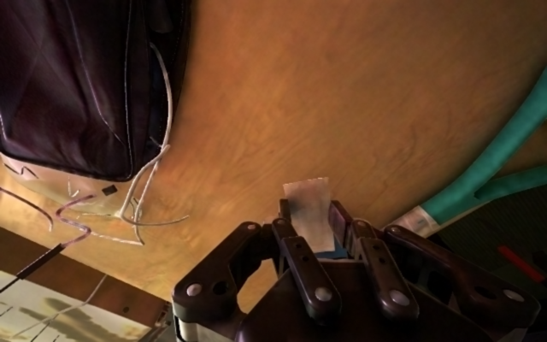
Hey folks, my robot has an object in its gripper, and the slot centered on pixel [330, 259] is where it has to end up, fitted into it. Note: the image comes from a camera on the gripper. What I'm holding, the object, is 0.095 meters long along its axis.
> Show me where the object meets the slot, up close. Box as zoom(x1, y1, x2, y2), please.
zoom(230, 160, 370, 300)
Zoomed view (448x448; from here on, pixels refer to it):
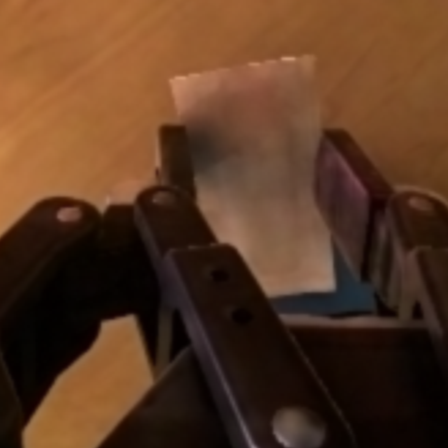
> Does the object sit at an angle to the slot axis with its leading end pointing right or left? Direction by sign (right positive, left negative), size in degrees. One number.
-3
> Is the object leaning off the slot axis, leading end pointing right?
no
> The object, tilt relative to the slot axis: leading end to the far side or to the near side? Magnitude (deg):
far side, 6 degrees
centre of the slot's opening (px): (321, 319)
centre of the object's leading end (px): (280, 295)
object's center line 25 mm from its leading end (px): (271, 247)
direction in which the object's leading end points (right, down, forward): [0.22, 0.82, 0.53]
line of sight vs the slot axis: 37 degrees
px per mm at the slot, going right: 3.0
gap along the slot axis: 14.2 mm
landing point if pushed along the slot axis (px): (287, 324)
